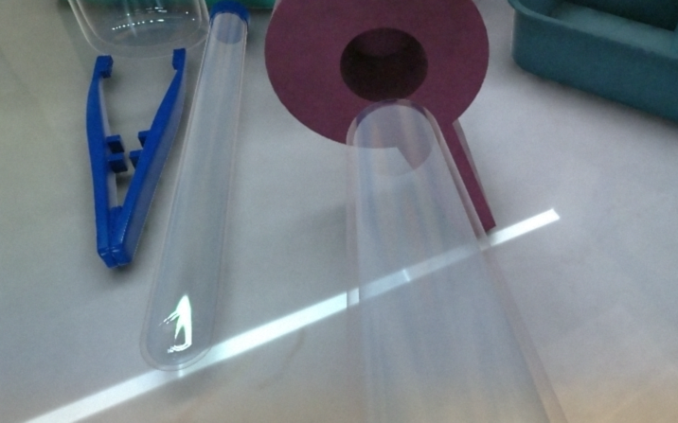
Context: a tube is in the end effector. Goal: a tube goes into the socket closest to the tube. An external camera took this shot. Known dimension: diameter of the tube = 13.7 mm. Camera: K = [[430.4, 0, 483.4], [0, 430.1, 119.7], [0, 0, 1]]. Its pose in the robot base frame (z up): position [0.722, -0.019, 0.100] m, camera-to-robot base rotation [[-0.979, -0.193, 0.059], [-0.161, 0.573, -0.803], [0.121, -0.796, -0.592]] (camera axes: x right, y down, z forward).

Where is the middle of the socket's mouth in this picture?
(385,67)
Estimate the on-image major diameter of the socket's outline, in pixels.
88 px
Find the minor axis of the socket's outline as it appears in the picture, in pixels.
75 px
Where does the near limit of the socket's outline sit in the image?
(379,27)
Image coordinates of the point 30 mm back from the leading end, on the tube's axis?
(427,294)
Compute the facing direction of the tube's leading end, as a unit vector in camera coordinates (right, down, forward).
[-0.28, -0.41, 0.87]
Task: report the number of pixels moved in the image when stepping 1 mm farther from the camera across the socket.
4.6
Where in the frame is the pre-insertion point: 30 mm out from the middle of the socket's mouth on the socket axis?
(402,179)
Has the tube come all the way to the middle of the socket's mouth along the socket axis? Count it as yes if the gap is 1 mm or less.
no
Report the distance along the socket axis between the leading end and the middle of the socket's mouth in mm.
22.6 mm
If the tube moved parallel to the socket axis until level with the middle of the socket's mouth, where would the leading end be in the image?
(383,64)
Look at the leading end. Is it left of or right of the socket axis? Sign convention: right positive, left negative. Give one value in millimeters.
-0.3
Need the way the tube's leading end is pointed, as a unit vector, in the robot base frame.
[0.40, -0.89, -0.22]
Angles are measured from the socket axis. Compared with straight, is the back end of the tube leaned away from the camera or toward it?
Toward the camera
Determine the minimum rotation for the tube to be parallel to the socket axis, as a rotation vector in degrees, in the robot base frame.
[-12, -5, 0]
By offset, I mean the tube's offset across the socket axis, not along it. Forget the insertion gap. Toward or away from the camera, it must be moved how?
Away from the camera
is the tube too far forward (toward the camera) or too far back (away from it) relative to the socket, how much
too far forward, 0.7 mm
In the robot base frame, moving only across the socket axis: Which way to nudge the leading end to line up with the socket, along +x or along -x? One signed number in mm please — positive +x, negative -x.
-0.4
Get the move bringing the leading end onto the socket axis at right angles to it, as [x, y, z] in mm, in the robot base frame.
[-0.4, -0.2, -0.6]
